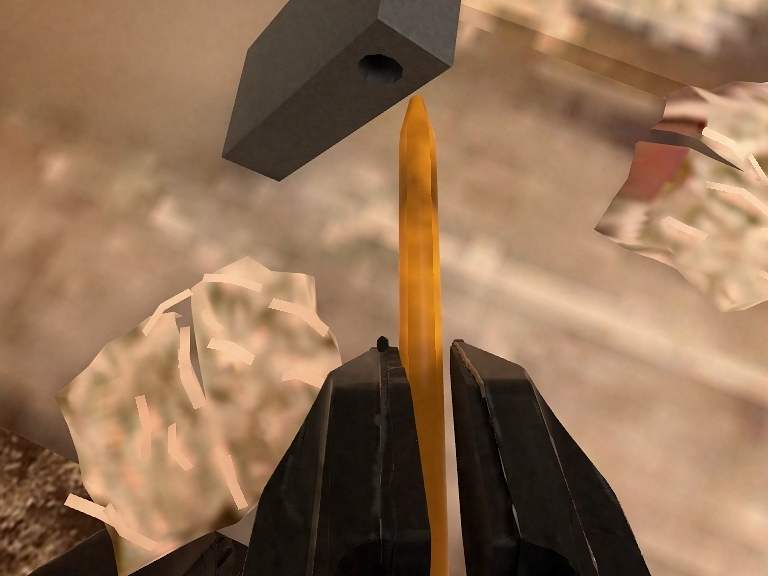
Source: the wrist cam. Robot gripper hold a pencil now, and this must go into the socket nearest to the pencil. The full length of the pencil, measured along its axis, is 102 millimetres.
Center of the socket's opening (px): (380, 69)
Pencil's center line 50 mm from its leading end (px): (420, 321)
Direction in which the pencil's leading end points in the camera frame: [0.01, -0.94, 0.34]
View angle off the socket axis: 53.1°
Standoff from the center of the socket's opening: 5.1 mm
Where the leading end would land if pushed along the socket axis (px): (419, 77)
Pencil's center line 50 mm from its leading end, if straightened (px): (384, 322)

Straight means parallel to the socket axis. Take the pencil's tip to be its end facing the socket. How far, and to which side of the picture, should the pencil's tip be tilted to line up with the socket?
7.4° to the right

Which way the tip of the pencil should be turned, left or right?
It should be turned to the right.

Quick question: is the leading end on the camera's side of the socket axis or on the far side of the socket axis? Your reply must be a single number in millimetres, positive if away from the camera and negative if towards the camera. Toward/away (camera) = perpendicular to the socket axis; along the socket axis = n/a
0.4

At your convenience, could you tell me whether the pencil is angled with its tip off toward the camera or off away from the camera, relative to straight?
Away

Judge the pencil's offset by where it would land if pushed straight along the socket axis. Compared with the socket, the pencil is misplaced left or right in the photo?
Right

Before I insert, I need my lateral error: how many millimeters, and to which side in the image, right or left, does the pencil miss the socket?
8.6 mm, right
